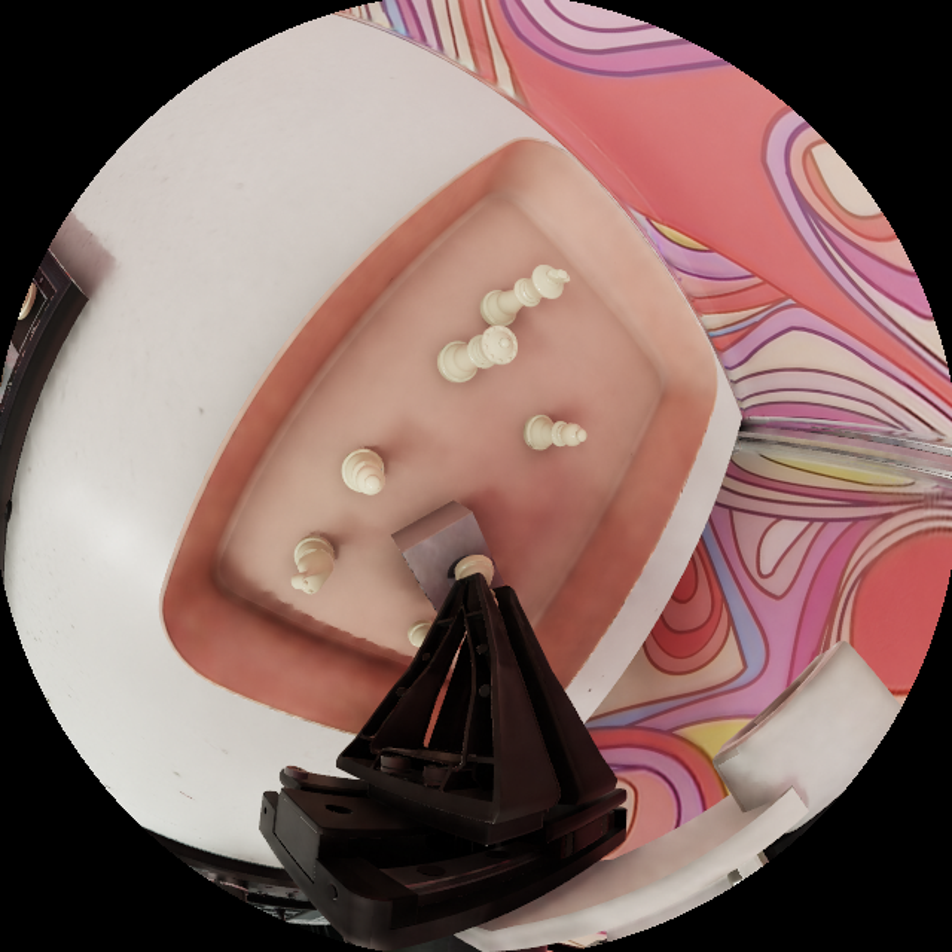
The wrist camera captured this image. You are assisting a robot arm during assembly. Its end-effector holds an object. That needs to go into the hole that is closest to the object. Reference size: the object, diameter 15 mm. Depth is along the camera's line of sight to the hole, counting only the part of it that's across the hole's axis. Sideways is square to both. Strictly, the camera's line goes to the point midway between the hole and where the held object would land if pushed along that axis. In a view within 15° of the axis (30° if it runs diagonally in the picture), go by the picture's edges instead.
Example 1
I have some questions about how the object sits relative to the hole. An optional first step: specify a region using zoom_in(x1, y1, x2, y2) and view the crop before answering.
zoom_in(400, 470, 550, 620)
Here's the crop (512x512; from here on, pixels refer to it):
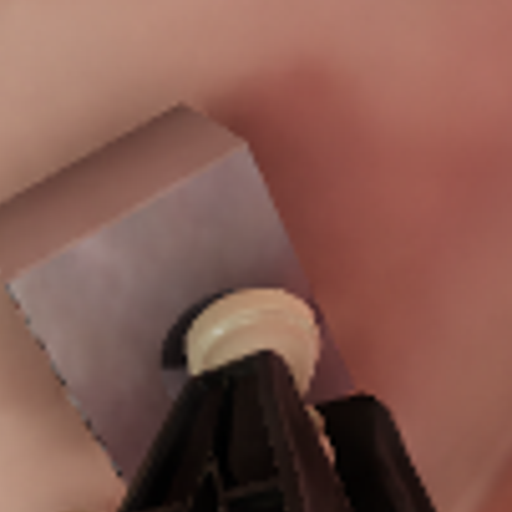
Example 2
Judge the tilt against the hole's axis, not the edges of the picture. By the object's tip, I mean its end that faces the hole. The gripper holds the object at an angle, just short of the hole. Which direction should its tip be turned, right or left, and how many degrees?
Left, 20.3 degrees
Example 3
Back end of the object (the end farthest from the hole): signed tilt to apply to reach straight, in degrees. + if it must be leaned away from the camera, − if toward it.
-8.6°
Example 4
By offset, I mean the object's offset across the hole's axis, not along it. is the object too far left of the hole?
no
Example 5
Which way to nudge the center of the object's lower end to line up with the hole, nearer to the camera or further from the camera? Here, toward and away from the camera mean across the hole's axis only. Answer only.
Further
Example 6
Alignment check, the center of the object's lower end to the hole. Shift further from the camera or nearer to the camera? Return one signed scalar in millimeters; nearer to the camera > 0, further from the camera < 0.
-3.3
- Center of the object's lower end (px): (249, 336)
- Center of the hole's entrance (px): (226, 354)
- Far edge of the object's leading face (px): (285, 366)
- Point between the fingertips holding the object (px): (274, 394)
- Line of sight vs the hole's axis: 34.4°
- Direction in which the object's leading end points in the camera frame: [-0.22, -0.48, 0.85]
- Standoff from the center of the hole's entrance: 5.4 mm
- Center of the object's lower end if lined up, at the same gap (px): (244, 373)
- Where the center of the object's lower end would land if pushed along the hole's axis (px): (231, 318)
